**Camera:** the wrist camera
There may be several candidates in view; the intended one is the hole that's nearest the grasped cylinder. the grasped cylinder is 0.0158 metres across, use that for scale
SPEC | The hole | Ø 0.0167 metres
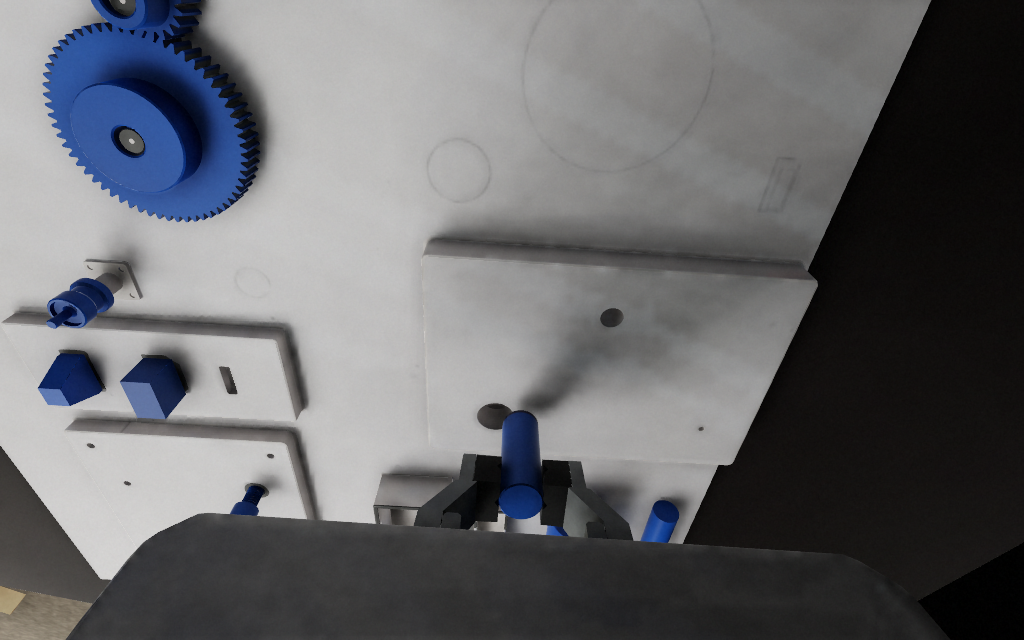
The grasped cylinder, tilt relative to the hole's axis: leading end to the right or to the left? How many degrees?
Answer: right, 0.2°

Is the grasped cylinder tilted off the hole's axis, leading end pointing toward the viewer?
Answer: no

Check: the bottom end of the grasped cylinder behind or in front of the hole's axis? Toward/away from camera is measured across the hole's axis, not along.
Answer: in front
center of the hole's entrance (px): (495, 416)
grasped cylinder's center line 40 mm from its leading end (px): (520, 485)
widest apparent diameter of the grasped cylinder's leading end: 36 px
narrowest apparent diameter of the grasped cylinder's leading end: 30 px
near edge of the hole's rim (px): (495, 403)
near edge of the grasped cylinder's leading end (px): (521, 409)
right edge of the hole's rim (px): (513, 417)
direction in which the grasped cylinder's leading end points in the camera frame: [0.01, -0.35, 0.94]
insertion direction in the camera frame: [0.01, -0.56, 0.83]
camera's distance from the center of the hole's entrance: 23.2 cm
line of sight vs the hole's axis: 45.3°
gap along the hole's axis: 8.4 mm
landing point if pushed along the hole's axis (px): (520, 411)
